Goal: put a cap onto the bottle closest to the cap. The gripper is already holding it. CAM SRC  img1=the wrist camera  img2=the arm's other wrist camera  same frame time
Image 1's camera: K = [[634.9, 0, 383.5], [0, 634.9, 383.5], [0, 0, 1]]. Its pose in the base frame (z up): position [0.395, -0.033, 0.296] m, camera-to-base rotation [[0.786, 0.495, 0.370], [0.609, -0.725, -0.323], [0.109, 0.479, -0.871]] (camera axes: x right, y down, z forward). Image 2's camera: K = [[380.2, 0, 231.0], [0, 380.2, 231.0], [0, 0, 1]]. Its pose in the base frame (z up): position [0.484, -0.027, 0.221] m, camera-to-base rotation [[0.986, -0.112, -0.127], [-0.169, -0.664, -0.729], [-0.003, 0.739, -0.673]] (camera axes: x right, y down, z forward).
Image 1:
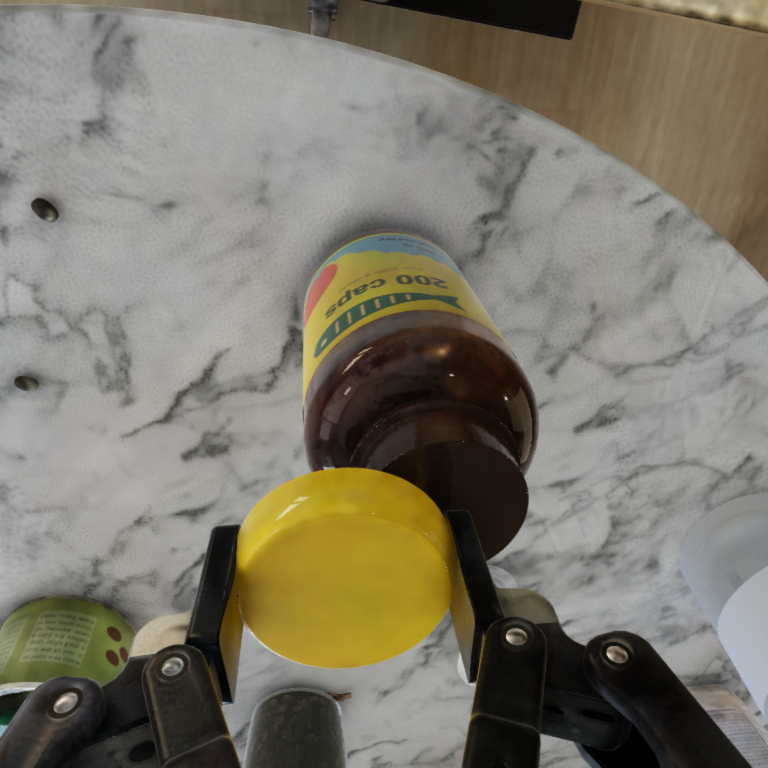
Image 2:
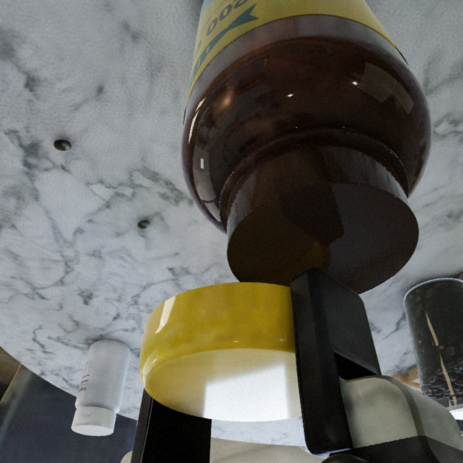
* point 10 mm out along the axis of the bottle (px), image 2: (326, 286)
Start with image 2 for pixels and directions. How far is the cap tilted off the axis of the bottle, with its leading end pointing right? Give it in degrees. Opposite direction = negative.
1
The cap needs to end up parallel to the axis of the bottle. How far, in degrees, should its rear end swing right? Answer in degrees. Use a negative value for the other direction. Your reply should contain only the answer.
1
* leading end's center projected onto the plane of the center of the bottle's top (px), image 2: (244, 300)
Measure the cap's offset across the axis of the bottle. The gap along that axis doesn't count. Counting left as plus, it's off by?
22.4 mm
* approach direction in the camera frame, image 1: [-0.11, -0.48, 0.87]
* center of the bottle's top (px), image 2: (320, 254)
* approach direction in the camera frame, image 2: [0.00, -0.74, 0.67]
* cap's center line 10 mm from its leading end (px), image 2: (245, 373)
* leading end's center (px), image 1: (344, 554)
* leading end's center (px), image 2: (245, 338)
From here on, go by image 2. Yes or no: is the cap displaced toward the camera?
No
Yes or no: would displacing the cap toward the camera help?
Yes
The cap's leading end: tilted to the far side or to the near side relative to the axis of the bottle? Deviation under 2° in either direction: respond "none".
none
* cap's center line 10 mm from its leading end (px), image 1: (345, 582)
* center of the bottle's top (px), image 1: (445, 512)
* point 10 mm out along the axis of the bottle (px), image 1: (452, 537)
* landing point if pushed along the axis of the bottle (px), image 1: (341, 522)
